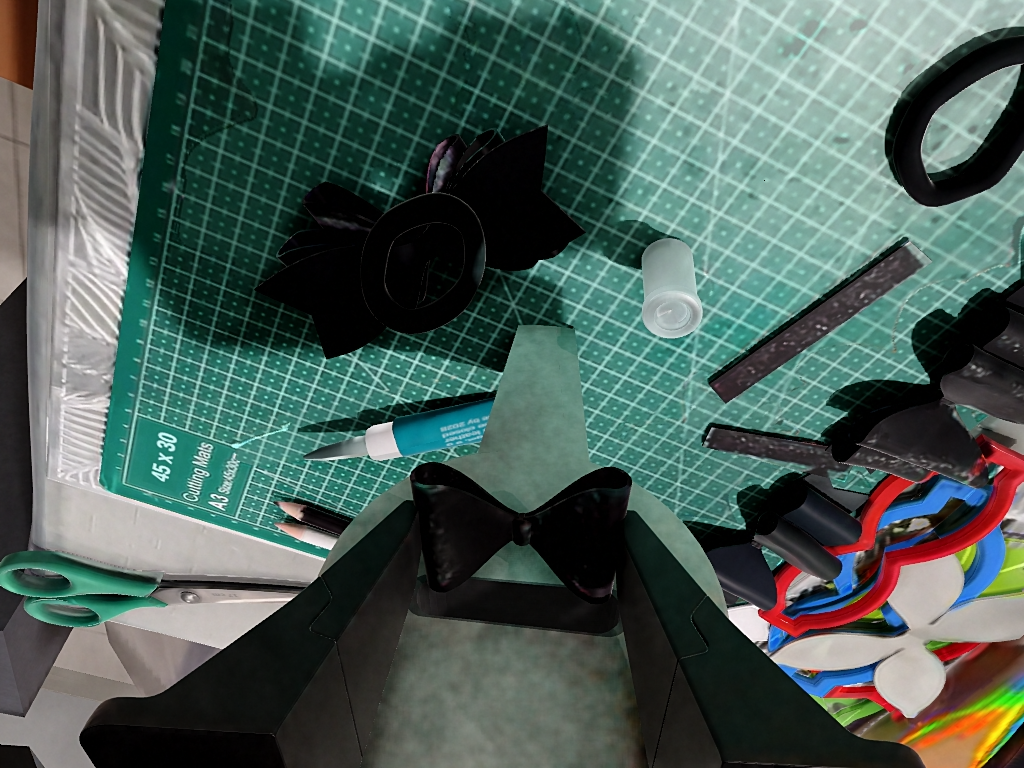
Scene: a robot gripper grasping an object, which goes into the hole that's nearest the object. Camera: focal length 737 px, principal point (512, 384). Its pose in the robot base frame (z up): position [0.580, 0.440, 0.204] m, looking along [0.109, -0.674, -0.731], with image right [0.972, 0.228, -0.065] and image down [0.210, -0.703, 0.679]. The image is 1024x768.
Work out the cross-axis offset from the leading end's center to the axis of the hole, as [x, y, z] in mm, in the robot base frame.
[0.2, 0.1, 3.8]

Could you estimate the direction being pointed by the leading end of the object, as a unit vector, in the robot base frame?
[0.22, -0.95, 0.21]

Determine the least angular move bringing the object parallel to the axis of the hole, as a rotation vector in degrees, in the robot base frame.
[12, 3, 0]

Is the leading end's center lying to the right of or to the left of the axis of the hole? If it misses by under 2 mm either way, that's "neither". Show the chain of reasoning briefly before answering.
Leading end at (518, 586), hole at (518, 604)
Gap along the axis ≈ 1.3 mm
Pushed straight in, it lands at (518, 589)
Its miss has a component of 0.4 px to the left
Scale that way ≈ 4.15 px/mm
Offset = 0.4 / 4.15 = 0.1 mm
=> neither

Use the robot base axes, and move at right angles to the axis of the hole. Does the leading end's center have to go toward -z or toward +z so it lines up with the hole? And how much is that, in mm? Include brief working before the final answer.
Move to the right ≈ 0.1 mm, along [0.97, 0.22, -0.04]
Move further from the camera ≈ -3.8 mm, along [-0.04, -0.01, -1.00]
z: 0.1 × -0.04 + -3.8 × -1.0 = 3.8 mm
=> +z, 3.8 mm

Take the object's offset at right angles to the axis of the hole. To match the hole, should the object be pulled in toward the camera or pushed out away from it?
Pulled in

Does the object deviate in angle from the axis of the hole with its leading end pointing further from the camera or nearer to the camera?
nearer

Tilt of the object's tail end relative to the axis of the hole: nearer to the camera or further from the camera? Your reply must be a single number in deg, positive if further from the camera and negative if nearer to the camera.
12

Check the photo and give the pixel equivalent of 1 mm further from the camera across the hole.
3.8

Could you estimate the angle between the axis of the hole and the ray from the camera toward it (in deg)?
30°

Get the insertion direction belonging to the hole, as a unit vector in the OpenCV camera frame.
[-0.01, 0.73, 0.68]

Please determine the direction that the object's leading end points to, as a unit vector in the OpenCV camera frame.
[-0.01, 0.86, 0.51]

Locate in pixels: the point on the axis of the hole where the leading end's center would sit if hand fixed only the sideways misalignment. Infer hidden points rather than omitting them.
(518, 601)
